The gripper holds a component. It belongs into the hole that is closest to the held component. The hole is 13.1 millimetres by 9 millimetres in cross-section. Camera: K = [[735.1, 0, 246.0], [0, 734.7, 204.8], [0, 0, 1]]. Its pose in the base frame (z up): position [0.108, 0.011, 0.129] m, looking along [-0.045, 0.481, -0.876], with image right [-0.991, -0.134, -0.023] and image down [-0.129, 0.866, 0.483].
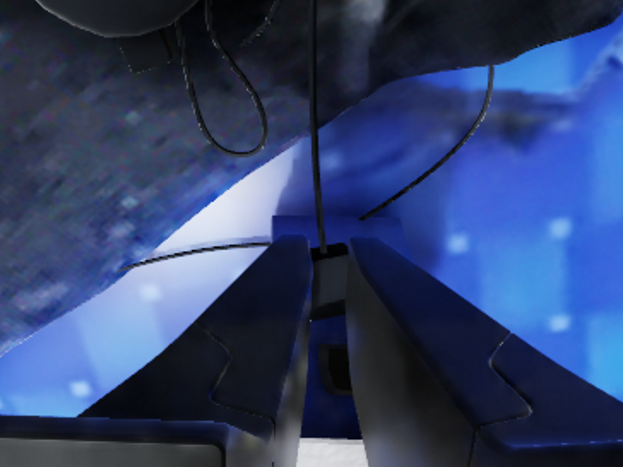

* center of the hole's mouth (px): (373, 369)
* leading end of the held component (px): (325, 313)
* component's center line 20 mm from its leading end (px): (334, 195)
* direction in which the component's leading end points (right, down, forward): [-0.01, 0.88, 0.47]
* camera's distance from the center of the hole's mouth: 11.2 cm
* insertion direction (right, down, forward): [-0.01, 0.88, 0.48]
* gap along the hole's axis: 5 mm
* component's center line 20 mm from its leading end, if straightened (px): (334, 196)
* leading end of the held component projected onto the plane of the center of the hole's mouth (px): (323, 341)

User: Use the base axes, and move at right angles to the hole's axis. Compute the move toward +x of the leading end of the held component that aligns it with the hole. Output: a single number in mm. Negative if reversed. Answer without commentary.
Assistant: -7

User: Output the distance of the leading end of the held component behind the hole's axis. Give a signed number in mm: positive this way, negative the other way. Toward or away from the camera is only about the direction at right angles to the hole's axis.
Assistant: 5

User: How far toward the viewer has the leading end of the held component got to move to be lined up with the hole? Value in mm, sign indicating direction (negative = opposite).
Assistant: 5

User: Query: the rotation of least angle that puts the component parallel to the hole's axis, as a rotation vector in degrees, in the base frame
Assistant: [-1, 0, 0]

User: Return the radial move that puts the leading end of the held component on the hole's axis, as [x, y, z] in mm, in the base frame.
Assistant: [-6.8, -0.8, 6.2]

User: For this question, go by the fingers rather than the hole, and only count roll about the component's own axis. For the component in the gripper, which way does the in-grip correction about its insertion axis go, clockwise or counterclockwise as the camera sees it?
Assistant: clockwise

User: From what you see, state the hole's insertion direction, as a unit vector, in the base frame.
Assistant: [-0.12, 0.99, 0.00]

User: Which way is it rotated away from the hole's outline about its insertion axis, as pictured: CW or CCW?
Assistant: CCW

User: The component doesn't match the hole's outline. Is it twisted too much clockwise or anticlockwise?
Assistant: anticlockwise

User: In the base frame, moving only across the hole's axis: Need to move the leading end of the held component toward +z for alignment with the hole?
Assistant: yes
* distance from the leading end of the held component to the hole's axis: 9 mm
